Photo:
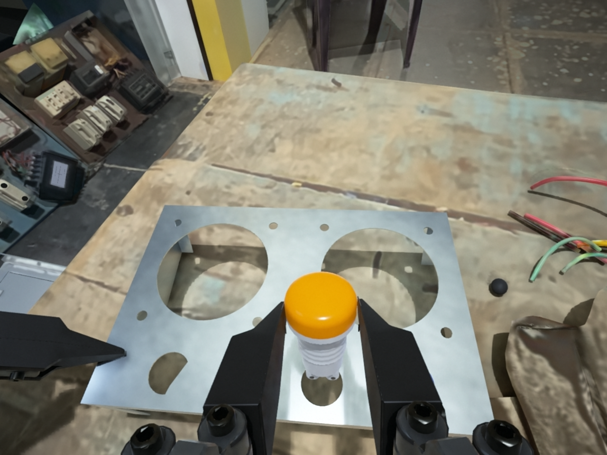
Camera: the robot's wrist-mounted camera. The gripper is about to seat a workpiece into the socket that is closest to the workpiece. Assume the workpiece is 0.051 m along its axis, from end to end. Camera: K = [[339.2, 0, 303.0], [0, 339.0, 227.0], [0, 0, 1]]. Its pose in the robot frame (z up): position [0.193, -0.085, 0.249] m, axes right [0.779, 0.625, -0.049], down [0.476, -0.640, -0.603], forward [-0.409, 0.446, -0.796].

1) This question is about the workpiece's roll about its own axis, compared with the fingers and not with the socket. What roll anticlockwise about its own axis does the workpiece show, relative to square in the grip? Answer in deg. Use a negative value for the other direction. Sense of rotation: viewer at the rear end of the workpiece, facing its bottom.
-3

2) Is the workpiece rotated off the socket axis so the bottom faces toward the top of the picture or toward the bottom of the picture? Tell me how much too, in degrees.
17° down

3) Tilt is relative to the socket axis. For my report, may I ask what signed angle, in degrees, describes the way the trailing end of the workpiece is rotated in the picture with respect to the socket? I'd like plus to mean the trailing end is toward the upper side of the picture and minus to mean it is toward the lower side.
+17°

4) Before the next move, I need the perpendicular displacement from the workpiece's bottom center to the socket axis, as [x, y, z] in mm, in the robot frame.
[-0.4, -0.6, 0.0]

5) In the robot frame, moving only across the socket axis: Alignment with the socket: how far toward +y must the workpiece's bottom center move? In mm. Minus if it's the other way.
-0.6

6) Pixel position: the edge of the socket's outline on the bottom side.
[322, 406]

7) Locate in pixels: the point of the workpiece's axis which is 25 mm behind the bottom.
[321, 334]

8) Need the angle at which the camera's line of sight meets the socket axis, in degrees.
12

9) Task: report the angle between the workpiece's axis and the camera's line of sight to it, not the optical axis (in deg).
31

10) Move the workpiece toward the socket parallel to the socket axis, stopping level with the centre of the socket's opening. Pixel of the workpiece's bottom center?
[323, 382]

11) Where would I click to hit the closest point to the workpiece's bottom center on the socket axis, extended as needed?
[321, 369]

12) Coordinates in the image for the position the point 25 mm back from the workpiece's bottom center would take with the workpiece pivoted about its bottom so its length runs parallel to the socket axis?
[322, 352]
